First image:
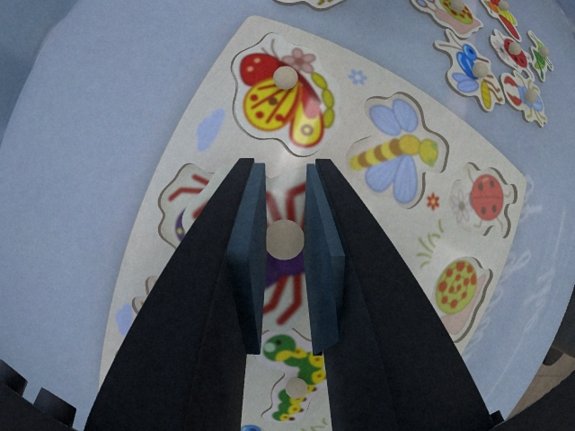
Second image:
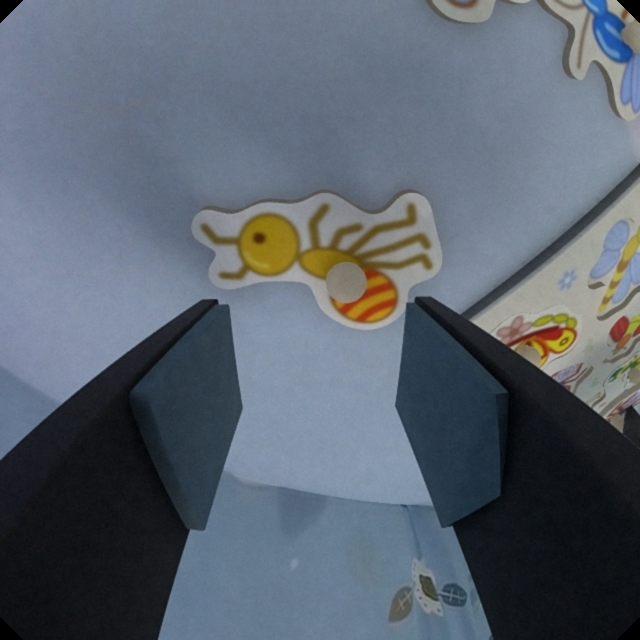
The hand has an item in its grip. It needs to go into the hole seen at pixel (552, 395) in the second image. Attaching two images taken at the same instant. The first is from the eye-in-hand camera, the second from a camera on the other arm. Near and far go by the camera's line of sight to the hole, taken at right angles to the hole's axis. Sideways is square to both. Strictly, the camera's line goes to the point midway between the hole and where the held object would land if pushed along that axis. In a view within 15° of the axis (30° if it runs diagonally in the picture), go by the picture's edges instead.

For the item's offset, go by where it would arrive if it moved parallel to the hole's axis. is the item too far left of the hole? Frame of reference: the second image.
no
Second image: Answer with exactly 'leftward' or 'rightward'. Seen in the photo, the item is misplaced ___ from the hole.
rightward
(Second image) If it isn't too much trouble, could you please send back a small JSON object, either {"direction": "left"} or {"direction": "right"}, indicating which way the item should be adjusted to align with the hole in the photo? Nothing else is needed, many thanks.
{"direction": "left"}
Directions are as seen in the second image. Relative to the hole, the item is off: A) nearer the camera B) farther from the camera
A
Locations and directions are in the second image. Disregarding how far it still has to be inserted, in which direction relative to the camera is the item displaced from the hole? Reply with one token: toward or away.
toward
